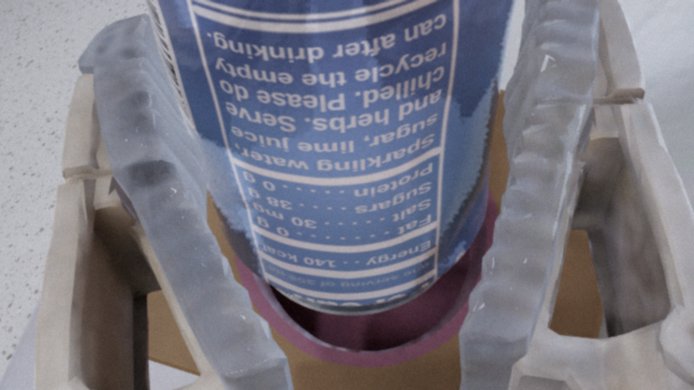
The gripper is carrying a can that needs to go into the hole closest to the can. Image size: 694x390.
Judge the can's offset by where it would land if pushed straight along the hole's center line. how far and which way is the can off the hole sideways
3.0 mm left
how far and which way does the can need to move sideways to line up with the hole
3.0 mm right
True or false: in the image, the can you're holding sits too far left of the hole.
True
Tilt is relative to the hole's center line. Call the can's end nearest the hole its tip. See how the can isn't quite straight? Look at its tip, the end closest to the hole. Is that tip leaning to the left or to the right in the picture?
Right
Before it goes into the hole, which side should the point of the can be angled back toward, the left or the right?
It should be angled back toward the left.
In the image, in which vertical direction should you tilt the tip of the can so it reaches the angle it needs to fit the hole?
Up
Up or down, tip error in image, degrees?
Down 27°
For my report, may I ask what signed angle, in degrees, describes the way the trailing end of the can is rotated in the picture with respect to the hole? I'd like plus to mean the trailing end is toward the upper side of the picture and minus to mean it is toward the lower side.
+27°
